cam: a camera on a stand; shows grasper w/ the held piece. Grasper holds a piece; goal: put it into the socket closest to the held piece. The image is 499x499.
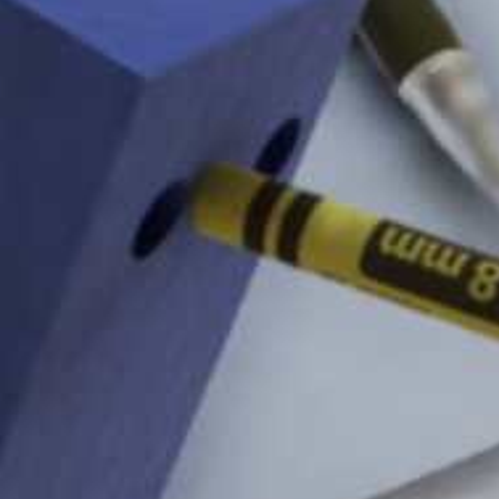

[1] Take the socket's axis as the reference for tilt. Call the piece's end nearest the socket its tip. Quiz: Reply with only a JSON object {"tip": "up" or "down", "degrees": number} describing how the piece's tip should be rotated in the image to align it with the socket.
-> {"tip": "up", "degrees": 11}
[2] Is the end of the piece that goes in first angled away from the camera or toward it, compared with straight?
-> away
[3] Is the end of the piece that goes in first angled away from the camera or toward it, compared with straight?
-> away
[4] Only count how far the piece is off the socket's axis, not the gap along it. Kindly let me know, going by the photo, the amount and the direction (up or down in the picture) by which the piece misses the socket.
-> Up, 4.9 mm
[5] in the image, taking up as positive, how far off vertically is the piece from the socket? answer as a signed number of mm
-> +4.9 mm
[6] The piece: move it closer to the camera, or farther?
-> Closer
